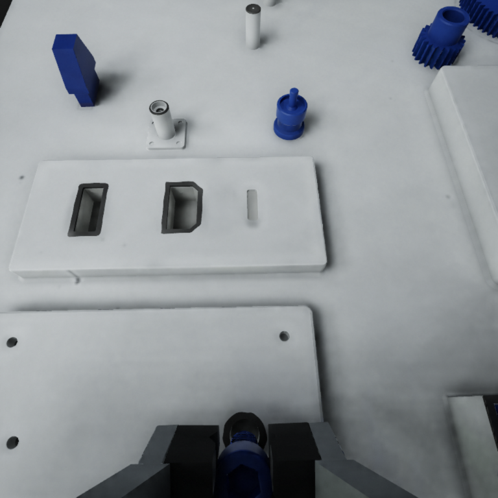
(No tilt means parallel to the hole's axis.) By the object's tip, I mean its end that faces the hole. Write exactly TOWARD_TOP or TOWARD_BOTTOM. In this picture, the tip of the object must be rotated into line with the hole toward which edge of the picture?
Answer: TOWARD_BOTTOM
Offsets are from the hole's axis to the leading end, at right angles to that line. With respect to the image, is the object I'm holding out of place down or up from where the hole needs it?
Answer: down
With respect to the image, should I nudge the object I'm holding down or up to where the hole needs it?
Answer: up
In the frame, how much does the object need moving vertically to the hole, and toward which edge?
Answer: 2.5 mm, toward the top edge
